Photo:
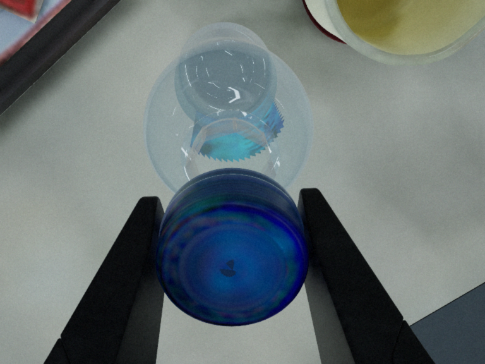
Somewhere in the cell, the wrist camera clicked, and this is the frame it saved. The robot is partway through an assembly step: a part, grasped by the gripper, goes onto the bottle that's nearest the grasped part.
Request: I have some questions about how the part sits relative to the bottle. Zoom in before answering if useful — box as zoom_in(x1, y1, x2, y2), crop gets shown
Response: zoom_in(70, 30, 350, 310)
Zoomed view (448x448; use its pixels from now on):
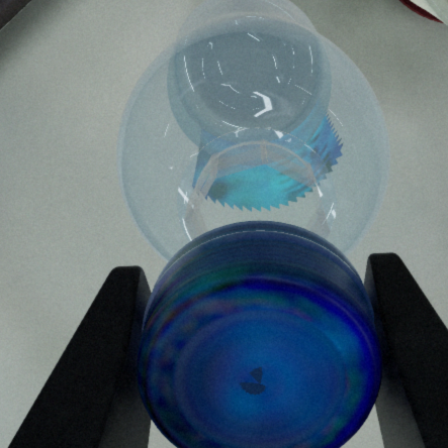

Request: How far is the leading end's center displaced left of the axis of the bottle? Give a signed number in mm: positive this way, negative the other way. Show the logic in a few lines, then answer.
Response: Leading end at (259, 320), bottle at (257, 226)
Gap along the axis ≈ 31.3 mm
Pushed straight on, it lands at (255, 235)
Its miss has a component of 3.0 px left
Scale that way ≈ 5.27 px/mm
Offset = 3.0 / 5.27 = 0.6 mm
Final answer: 0.6

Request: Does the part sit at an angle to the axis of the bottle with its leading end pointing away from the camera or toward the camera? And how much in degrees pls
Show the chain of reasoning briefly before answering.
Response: Leading end at (259, 320)
10 mm back along its center line: (259, 358)
If it were straight, that would be at (261, 358)
The difference has a component of 0.2 px away from the camera
At about 6.27 px/mm, that's 0.2 / 6.27 = 0.0 mm
Its rear end leans asin(0.0 / 10) = 0° that way
Final answer: 0 degrees

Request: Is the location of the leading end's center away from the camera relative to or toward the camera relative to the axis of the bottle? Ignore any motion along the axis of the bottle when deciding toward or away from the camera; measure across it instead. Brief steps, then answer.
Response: Leading end at (259, 320), bottle at (257, 226)
Gap along the axis ≈ 31.3 mm
Pushed straight on, it lands at (255, 235)
Its miss has a component of 9.0 px away from the camera
Scale that way ≈ 4.84 px/mm
Offset = 9.0 / 4.84 = 1.9 mm
Final answer: Away

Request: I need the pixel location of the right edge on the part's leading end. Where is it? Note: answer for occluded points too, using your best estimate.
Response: (368, 314)

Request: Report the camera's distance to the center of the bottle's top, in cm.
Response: 12.6 cm

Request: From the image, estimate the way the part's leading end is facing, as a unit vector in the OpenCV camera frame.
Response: [-0.03, -0.41, 0.91]
